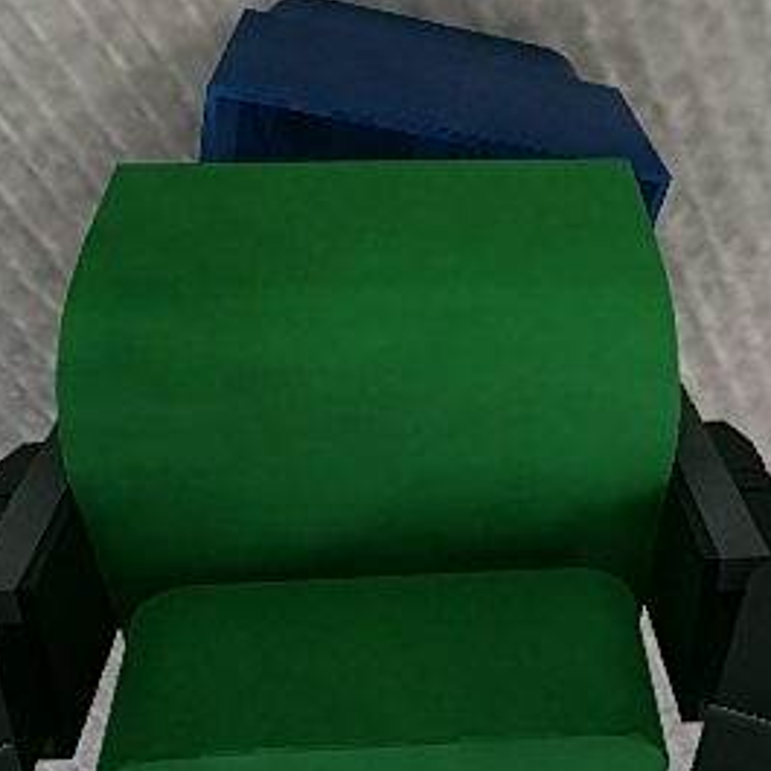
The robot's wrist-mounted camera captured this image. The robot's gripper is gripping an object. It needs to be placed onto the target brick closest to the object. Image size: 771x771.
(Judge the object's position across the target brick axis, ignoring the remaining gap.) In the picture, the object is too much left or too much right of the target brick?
Too much left

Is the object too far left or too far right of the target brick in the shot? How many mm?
Left, 2.5 mm

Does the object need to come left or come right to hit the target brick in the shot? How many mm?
Right, 2.5 mm

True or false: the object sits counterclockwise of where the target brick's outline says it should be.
True.

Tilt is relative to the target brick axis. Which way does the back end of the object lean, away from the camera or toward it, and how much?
Away from the camera, 8 degrees.
